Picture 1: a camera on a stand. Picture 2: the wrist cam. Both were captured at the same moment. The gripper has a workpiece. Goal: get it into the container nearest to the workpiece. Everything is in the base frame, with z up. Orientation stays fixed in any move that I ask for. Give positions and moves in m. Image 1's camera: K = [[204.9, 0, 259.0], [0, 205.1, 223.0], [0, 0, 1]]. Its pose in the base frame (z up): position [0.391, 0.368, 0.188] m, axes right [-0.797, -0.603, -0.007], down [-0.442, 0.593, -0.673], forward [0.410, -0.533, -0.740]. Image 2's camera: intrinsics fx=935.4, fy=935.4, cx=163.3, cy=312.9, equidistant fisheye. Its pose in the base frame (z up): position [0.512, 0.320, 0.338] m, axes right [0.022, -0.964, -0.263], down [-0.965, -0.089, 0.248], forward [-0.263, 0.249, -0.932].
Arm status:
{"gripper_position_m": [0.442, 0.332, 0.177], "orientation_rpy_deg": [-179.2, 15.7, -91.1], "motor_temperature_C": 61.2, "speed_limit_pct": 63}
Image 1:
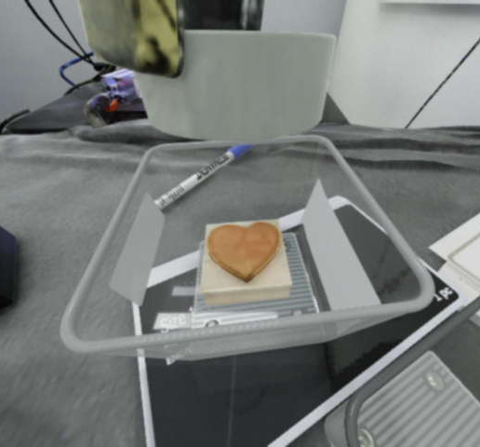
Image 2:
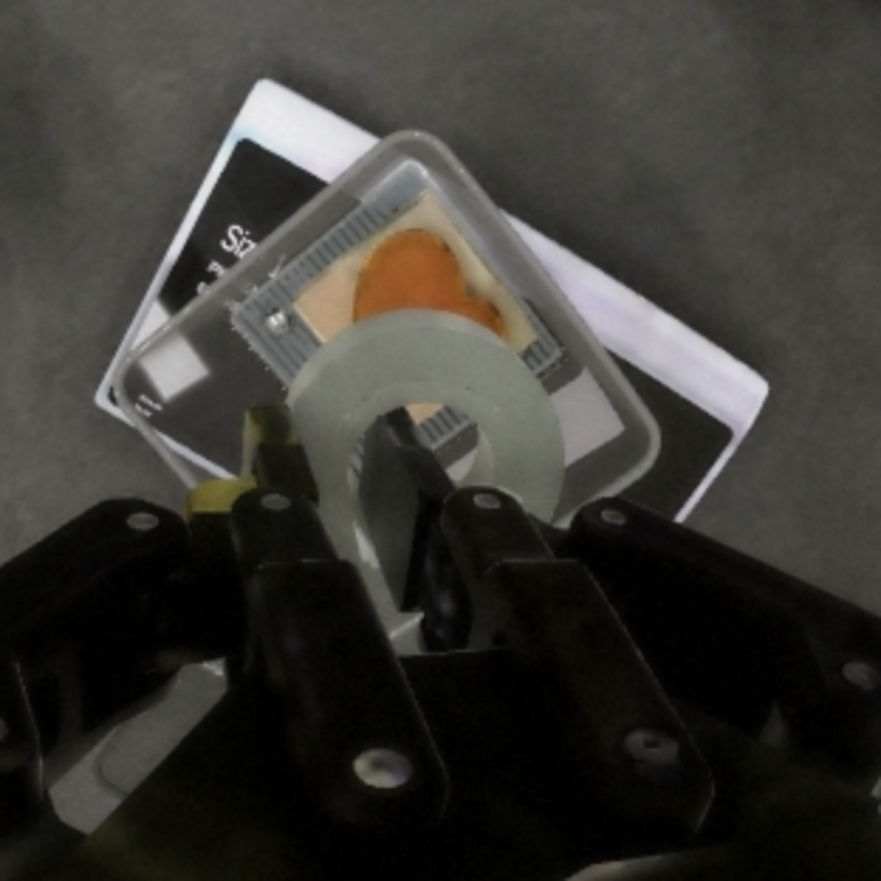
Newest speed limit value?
63%
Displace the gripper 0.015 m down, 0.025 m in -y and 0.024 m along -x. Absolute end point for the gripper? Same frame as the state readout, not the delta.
[0.418, 0.307, 0.162]
